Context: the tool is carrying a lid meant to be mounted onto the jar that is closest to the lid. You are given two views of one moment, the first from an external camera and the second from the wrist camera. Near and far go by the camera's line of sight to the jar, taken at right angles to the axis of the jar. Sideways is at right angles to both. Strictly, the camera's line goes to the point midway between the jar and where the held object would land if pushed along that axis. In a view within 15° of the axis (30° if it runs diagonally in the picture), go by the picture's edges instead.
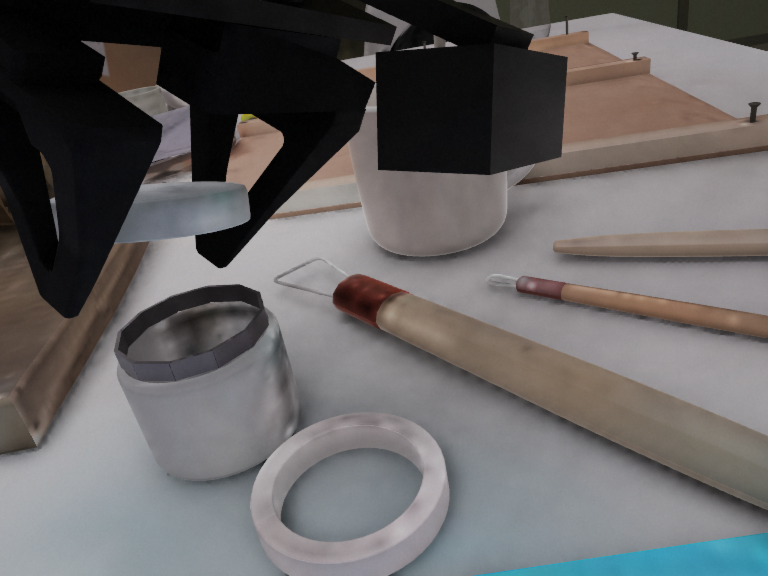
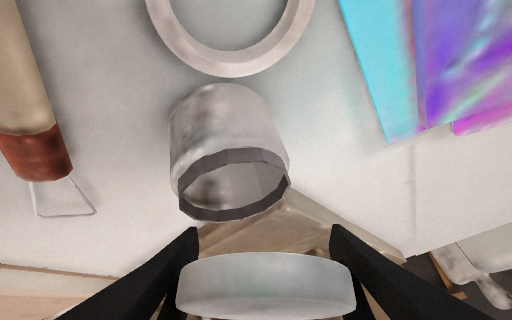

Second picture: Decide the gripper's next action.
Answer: Tilt the lid's tail end 14° right, pivoting on its leading end. Move the lid 4 mm left and 5 mm away from the camera. Then push it straight on.
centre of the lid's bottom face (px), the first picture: (155, 224)
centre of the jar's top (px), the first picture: (190, 320)
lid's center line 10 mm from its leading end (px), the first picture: (150, 193)
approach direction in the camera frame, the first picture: [0.17, 0.87, 0.46]
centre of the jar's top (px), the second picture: (236, 196)
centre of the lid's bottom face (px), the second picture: (264, 278)
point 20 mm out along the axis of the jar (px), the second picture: (245, 235)
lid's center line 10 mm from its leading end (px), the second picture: (264, 309)
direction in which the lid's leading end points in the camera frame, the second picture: [0.01, -0.79, 0.61]
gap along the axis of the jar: 39 mm
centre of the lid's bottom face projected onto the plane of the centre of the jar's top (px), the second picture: (243, 189)
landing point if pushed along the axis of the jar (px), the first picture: (192, 327)

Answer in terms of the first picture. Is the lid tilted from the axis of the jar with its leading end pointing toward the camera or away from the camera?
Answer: toward

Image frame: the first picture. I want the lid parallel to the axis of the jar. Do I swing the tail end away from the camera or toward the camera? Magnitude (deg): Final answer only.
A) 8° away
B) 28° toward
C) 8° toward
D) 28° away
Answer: C
